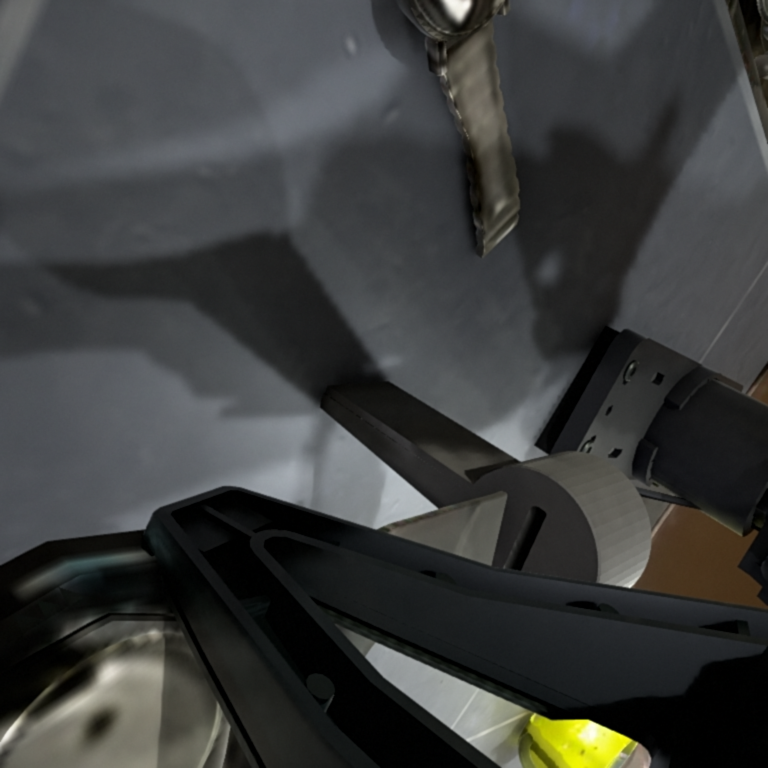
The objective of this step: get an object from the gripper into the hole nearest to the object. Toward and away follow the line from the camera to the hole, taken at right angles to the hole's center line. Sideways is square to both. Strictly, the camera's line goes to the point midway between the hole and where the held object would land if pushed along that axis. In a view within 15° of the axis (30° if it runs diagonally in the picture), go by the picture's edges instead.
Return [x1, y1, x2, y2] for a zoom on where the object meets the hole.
[400, 390, 650, 640]
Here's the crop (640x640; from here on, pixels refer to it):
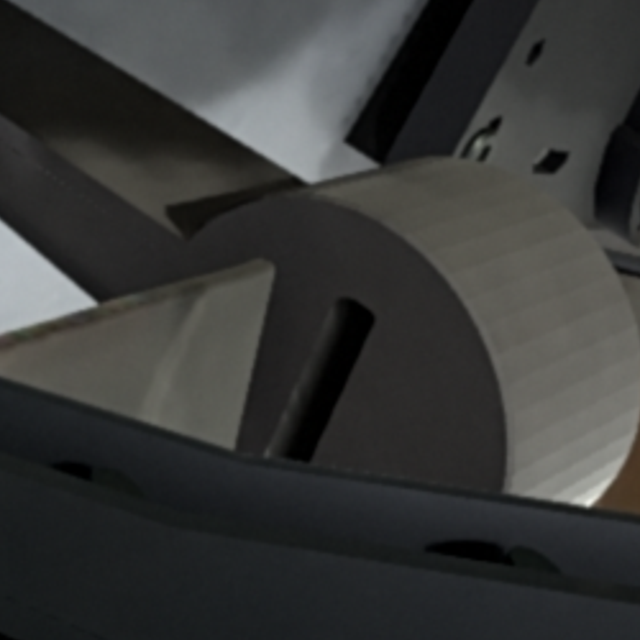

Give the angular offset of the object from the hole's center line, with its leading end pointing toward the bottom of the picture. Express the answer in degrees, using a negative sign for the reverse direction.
-1

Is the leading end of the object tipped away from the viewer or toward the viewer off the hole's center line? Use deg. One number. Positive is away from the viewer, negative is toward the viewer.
+4

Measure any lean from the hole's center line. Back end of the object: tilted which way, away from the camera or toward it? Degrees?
Toward the camera, 4°

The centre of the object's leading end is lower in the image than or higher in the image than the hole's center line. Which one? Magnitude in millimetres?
Higher, 4.9 mm

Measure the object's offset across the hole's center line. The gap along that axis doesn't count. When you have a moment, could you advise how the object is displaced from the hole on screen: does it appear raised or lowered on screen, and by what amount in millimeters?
Raised, 4.9 mm

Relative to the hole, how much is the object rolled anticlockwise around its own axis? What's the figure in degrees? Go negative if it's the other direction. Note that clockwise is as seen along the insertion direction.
+13

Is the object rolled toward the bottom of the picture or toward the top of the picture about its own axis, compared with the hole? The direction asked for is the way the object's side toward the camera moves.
Up
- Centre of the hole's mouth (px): (311, 405)
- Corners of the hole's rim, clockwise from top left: (339, 288), (378, 315), (283, 519), (248, 490)
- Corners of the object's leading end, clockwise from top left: (256, 256), (277, 264), (231, 483), (211, 473)
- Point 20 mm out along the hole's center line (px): (179, 460)
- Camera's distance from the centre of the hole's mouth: 17.0 cm
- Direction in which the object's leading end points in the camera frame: [0.63, -0.04, 0.78]
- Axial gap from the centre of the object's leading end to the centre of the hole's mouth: 8.1 mm
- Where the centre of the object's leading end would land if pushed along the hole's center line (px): (294, 352)
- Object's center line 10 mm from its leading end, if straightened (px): (175, 395)
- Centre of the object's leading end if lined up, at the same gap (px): (260, 426)
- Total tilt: 4°
